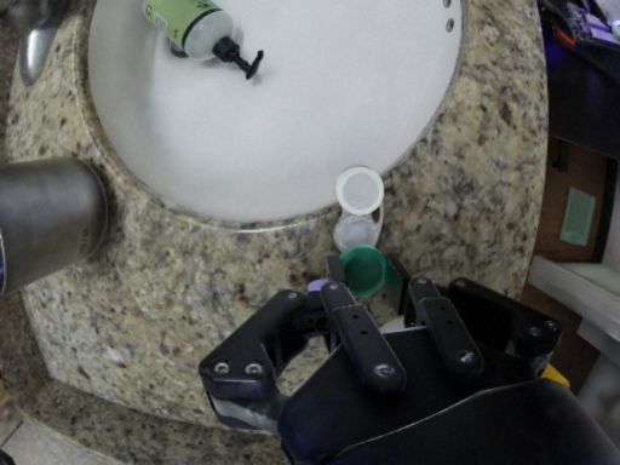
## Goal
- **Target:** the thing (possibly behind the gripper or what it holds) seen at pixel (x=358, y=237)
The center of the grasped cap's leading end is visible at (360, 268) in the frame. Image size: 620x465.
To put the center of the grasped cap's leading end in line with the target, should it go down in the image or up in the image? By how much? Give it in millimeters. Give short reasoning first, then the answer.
Leading end at (360, 268), target at (358, 237)
Gap along the axis ≈ 20.4 mm
Pushed straight on, it lands at (354, 257)
Its miss has a component of 20.2 px down in the image
Scale that way ≈ 1.44 px/mm
Offset = 20.2 / 1.44 = 14.0 mm
Answer: 14.0 mm up
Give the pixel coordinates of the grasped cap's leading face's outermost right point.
(384, 267)
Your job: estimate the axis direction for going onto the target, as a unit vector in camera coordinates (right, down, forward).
[-0.03, -0.23, 0.97]
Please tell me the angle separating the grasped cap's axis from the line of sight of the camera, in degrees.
24
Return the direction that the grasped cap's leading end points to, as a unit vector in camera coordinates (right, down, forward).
[-0.02, -0.23, 0.97]
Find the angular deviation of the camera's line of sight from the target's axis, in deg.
18
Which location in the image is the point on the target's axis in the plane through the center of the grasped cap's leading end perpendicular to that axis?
(365, 245)
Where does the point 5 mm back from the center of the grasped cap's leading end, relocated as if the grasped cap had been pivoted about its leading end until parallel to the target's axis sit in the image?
(361, 270)
